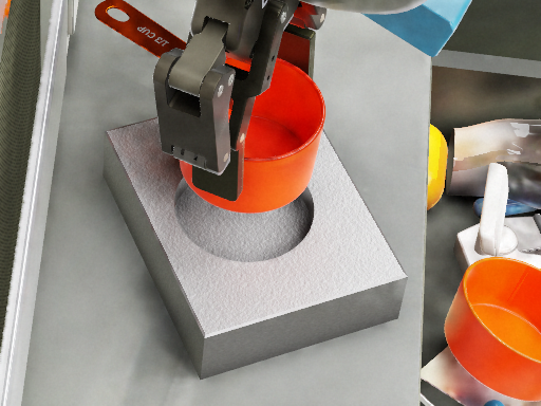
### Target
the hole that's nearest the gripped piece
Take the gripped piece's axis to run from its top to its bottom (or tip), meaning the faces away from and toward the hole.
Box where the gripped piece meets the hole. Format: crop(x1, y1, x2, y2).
crop(110, 20, 390, 300)
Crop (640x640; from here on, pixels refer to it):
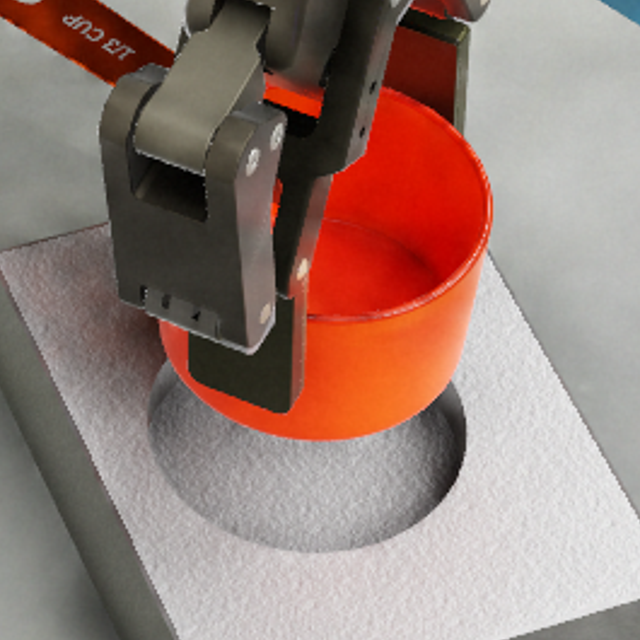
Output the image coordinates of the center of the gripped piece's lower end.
[311, 329]
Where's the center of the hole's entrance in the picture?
[307, 424]
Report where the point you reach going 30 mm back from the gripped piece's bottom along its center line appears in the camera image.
[322, 228]
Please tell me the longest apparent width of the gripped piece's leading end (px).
301 px
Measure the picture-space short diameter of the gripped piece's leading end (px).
225 px
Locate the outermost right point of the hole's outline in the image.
[467, 443]
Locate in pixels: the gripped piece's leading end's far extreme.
[324, 219]
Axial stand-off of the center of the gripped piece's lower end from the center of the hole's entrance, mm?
15.6 mm
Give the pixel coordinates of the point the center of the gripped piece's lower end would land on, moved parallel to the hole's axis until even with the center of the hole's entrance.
[305, 379]
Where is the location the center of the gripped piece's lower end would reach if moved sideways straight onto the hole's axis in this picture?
[313, 375]
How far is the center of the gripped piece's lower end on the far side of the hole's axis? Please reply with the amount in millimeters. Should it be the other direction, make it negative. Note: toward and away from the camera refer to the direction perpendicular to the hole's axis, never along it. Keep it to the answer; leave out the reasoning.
+11.6
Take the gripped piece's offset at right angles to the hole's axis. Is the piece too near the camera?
No
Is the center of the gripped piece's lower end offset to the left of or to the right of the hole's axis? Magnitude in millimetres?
left, 1.5 mm
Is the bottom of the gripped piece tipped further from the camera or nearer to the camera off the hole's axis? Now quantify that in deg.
nearer, 1.1°
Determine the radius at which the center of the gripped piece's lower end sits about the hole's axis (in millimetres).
11.7 mm
